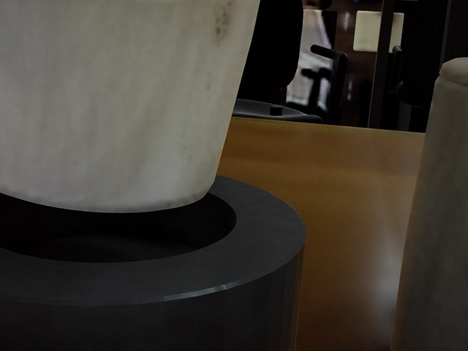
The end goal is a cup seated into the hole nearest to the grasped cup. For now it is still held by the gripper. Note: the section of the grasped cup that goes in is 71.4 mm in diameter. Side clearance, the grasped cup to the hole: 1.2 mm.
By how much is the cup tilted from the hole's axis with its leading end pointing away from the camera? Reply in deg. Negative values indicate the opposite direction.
0
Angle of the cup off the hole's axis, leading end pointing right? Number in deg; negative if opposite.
-5
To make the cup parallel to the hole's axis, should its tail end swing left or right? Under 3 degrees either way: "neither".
Left
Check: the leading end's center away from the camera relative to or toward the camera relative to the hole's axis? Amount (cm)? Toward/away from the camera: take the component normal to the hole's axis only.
Toward, 0.04 cm
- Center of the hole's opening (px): (109, 211)
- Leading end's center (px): (92, 178)
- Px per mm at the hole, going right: 3.5
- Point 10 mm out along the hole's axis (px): (109, 177)
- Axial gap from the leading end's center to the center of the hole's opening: 0.98 cm
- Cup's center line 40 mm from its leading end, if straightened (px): (93, 34)
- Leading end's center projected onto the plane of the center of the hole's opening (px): (92, 211)
